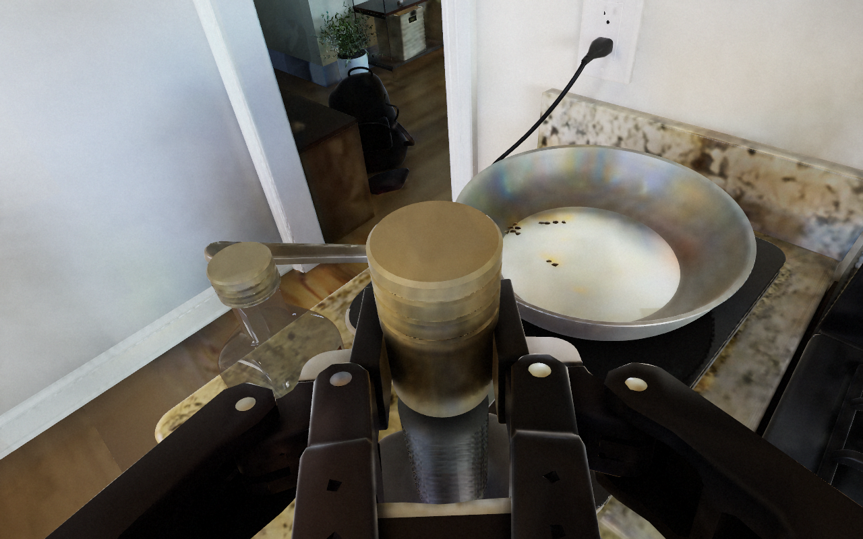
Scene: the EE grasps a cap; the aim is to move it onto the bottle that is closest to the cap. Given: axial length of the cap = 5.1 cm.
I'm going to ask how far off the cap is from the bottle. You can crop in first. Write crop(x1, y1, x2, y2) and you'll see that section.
crop(260, 190, 580, 510)
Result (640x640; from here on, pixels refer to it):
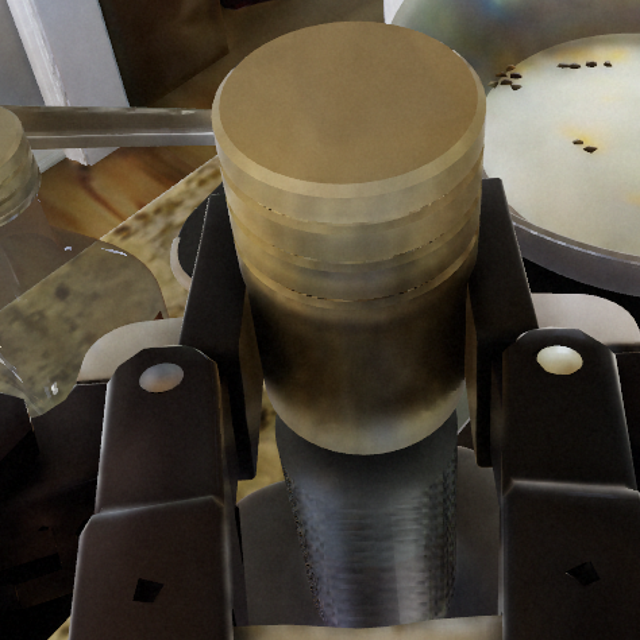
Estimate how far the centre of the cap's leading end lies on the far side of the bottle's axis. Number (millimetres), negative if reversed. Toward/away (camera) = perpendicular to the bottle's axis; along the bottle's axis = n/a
0
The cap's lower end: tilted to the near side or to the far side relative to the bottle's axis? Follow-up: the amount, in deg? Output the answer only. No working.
1° to the near side
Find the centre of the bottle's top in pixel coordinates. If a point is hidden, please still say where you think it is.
(365, 421)
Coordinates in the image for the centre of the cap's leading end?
(365, 364)
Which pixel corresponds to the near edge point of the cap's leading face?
(375, 455)
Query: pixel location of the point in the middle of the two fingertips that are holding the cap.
(359, 243)
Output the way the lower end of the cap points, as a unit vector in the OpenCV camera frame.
[0.05, 0.74, 0.67]
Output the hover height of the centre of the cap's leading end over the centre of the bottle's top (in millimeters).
15
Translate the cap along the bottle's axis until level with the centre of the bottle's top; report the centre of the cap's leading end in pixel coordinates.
(370, 418)
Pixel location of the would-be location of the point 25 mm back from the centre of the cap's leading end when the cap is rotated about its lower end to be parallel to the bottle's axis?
(353, 252)
